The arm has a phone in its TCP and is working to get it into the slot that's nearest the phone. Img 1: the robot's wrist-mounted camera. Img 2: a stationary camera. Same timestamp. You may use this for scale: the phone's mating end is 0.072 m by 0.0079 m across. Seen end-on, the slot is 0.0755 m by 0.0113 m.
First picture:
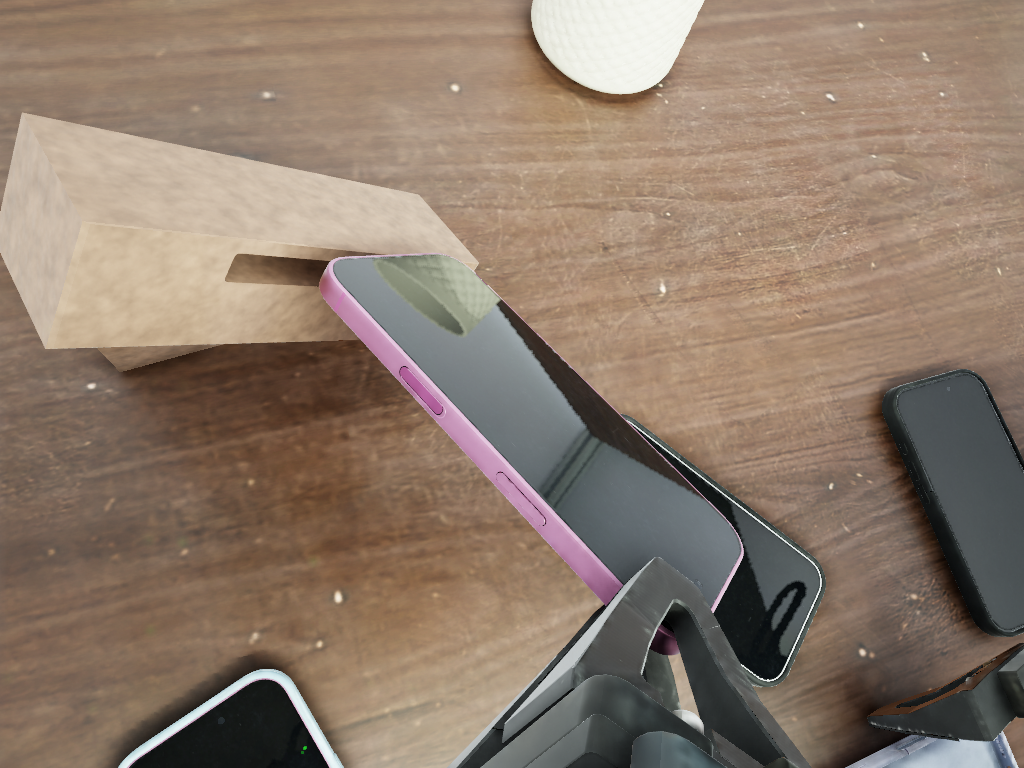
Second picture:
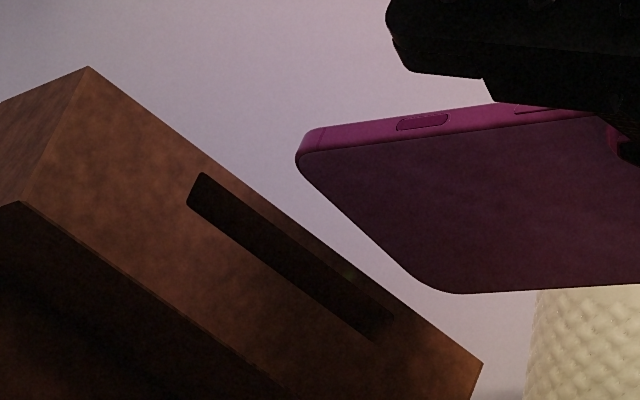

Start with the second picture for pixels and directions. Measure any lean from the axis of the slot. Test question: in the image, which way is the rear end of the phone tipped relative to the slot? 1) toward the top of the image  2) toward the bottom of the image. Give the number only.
2
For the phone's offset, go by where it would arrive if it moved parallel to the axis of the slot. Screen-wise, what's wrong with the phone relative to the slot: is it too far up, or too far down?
It's too far up on the screen.
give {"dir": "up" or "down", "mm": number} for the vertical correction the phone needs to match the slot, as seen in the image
{"dir": "down", "mm": 7.3}
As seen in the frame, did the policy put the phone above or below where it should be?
Above
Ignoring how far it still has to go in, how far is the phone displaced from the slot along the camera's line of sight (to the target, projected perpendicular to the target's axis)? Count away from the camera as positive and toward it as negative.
+16.9 mm
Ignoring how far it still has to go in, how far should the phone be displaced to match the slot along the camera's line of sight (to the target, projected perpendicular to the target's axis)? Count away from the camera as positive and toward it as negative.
-16.9 mm
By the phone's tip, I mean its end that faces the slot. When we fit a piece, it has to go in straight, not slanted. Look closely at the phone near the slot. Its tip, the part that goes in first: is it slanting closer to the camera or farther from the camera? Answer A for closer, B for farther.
A
